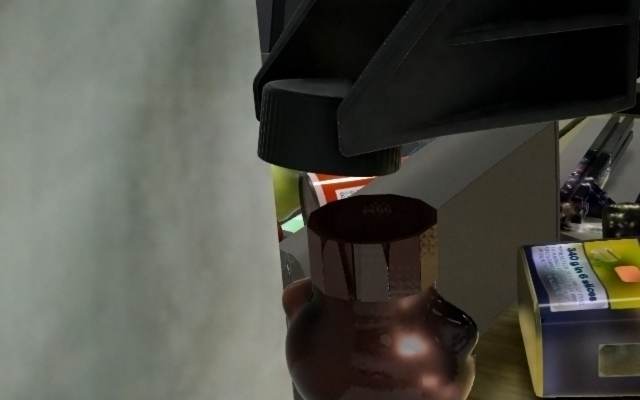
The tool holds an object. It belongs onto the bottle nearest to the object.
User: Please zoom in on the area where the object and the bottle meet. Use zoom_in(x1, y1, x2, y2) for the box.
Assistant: zoom_in(220, 40, 560, 380)
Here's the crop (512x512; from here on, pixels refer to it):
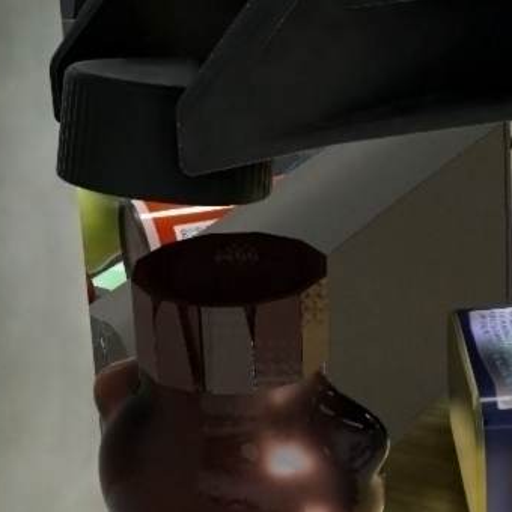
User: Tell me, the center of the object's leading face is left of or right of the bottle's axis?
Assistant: Left
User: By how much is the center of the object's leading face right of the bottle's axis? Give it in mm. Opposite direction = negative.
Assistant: -10.8
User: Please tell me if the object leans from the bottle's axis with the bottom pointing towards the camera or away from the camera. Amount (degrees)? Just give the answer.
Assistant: 6 degrees towards
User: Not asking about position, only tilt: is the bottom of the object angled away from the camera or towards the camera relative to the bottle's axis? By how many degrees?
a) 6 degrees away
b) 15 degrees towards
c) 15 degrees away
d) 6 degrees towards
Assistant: d
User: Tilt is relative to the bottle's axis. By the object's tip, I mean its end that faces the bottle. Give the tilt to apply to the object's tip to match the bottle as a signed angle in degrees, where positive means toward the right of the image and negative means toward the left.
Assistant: +9°
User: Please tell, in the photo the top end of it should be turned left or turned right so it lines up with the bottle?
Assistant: left
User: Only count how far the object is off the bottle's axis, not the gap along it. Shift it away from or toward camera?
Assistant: Toward
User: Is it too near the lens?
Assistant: No
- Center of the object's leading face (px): (162, 184)
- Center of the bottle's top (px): (229, 267)
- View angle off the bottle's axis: 67 degrees
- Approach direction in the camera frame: [0.07, 0.93, 0.36]
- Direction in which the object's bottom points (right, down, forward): [-0.09, 0.96, 0.26]
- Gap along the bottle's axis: 10.7 mm
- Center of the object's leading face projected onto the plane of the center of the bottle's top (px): (166, 240)
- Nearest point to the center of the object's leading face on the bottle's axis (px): (226, 208)
